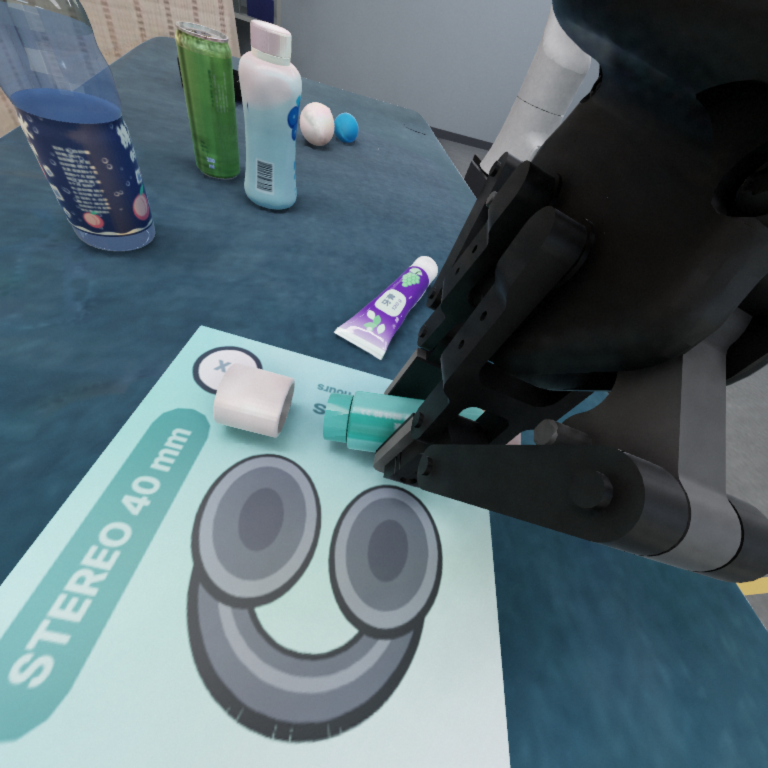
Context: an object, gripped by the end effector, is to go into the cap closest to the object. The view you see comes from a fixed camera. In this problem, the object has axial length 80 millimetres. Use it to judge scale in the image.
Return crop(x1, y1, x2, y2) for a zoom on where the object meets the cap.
crop(190, 300, 400, 510)
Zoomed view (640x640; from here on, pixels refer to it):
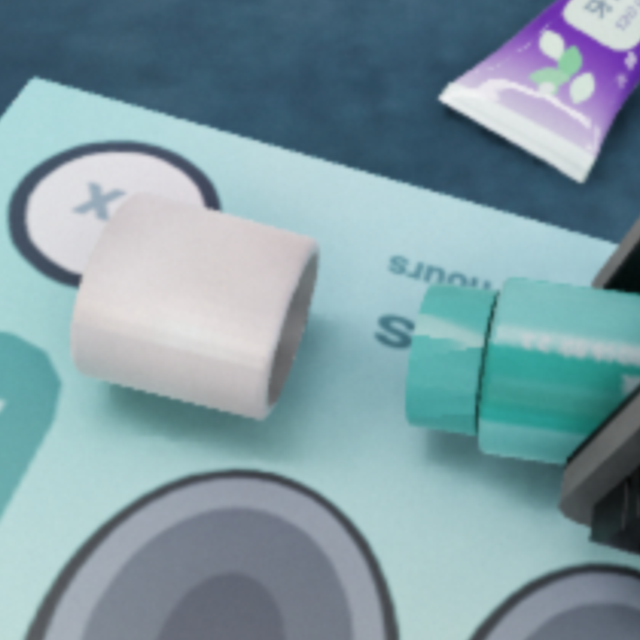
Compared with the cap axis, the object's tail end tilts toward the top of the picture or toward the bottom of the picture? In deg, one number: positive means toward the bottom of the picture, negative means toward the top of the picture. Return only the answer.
-7
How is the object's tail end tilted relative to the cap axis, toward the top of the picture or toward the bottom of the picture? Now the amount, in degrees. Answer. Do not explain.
7° up
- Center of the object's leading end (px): [422, 353]
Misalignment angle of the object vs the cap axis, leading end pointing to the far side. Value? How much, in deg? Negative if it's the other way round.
10
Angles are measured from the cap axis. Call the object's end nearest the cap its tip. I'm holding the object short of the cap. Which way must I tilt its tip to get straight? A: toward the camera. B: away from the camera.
A
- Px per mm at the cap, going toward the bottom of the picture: 7.3
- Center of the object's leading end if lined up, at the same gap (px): [420, 362]
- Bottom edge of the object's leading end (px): [411, 426]
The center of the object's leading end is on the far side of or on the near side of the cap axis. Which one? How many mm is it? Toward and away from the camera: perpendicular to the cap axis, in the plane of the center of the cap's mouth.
Hard to tell from this view: somewhere between 1 mm to the near side and 13 mm to the far side. I'd look again from closer, or from another side.
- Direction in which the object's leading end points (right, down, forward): [-0.99, -0.14, 0.02]
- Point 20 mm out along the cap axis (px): [434, 366]
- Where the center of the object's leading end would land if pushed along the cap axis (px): [298, 320]
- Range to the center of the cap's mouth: 14.5 cm
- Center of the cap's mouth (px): [293, 329]
